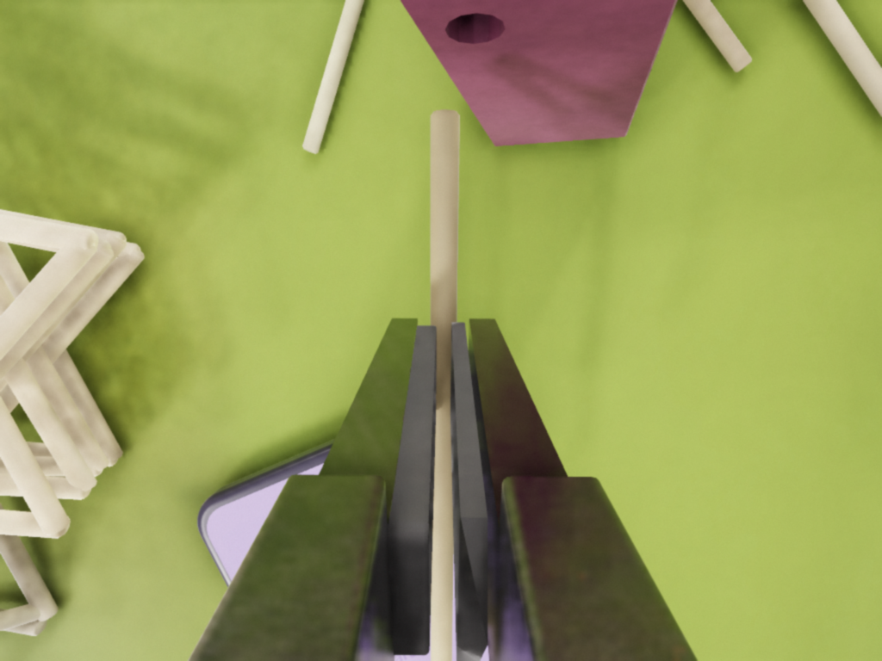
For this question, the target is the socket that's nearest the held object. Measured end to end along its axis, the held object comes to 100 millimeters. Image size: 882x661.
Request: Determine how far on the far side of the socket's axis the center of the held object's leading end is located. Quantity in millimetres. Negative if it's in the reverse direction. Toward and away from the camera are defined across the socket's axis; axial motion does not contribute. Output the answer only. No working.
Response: 1.9
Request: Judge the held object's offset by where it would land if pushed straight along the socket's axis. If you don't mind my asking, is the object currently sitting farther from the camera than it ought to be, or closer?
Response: farther
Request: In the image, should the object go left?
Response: No
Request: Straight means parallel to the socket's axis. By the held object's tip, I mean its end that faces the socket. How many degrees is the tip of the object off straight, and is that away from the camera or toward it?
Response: 7°, toward the camera
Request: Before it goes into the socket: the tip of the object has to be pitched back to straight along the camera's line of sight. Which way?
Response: Away from the lens
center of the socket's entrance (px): (475, 29)
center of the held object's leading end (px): (445, 111)
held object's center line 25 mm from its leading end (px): (443, 285)
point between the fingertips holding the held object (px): (442, 364)
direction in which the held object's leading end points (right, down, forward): [0.01, -0.97, -0.25]
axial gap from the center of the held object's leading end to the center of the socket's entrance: 9.9 mm
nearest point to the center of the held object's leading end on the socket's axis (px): (474, 106)
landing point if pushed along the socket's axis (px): (445, 37)
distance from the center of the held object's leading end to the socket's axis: 4.5 mm
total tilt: 7 degrees
